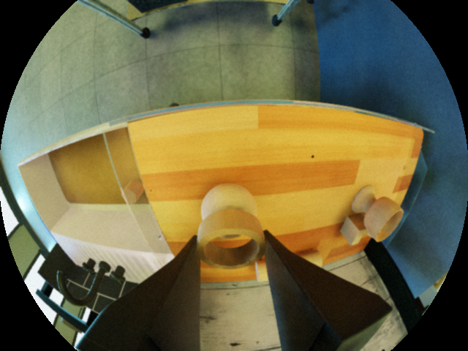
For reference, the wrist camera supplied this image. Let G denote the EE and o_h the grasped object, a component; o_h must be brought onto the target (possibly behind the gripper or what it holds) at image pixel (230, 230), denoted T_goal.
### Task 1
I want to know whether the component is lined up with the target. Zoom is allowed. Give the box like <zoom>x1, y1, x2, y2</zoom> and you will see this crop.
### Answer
<zoom>160, 180, 260, 280</zoom>
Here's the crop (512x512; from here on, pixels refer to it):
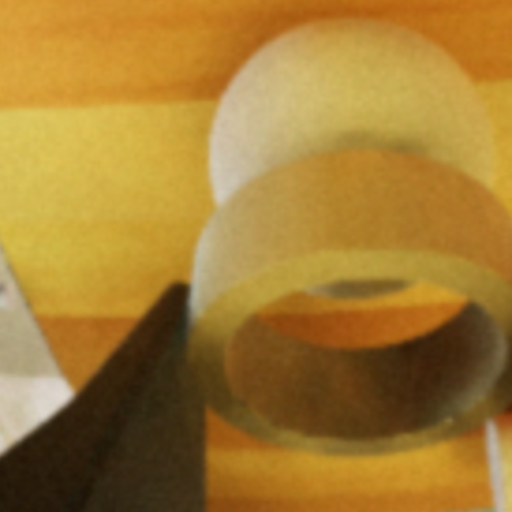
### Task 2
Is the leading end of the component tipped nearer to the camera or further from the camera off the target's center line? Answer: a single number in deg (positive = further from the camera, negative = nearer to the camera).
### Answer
-1
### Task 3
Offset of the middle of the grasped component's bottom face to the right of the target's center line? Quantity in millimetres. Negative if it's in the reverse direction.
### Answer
0
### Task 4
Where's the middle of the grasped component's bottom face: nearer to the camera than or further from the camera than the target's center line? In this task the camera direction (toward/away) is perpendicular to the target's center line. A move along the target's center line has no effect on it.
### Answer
further
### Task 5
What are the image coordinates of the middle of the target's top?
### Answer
(357, 260)
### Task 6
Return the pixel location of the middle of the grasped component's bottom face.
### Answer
(359, 273)
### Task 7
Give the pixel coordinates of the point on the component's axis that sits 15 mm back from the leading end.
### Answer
(366, 367)
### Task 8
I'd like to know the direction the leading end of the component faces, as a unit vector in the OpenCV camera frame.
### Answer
[-0.07, -0.46, 0.89]
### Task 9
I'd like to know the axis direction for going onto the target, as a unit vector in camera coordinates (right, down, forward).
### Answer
[-0.05, -0.45, 0.89]
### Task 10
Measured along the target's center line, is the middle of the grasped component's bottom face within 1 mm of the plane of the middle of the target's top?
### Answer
yes
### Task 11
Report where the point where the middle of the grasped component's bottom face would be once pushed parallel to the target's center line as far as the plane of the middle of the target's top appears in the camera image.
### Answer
(359, 271)
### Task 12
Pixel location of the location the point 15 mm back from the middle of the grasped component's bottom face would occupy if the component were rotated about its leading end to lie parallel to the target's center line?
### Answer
(364, 367)
